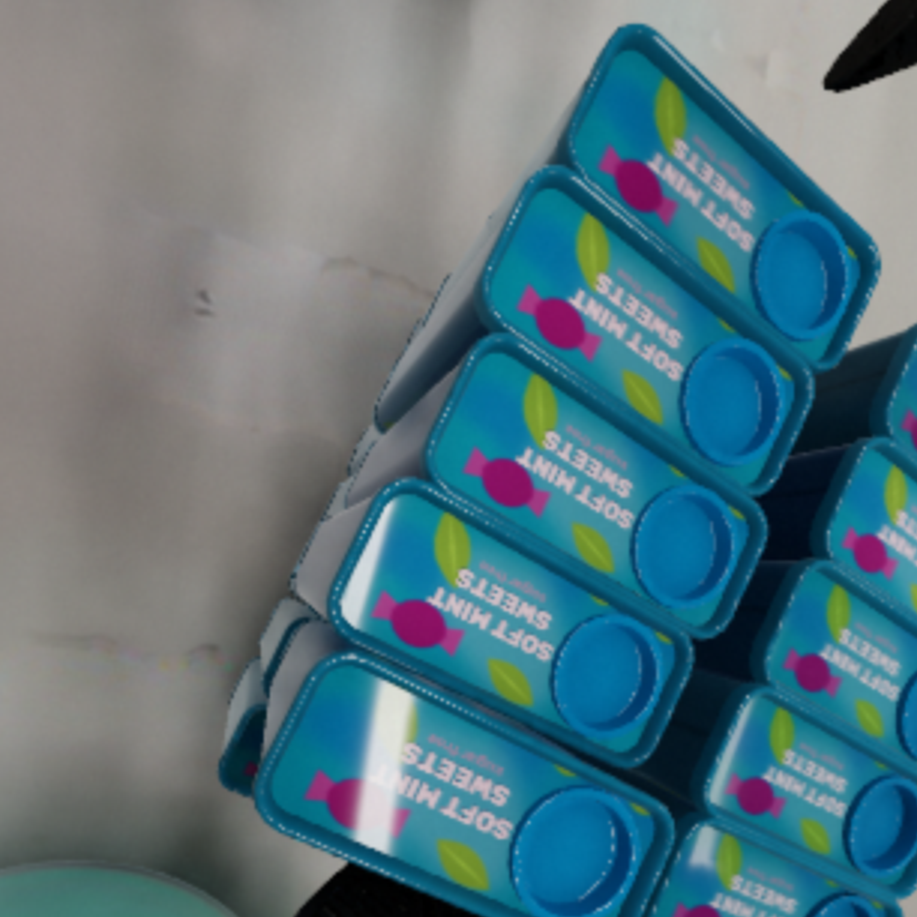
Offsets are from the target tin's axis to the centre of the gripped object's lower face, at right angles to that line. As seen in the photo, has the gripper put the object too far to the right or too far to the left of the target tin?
It has put it too far to the right.
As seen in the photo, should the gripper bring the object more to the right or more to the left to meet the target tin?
It should bring it more to the left.
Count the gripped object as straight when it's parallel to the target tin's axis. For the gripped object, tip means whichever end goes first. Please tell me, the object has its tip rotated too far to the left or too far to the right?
Too far to the right.
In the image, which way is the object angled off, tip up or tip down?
Tip down
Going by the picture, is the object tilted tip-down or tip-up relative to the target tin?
tip-down
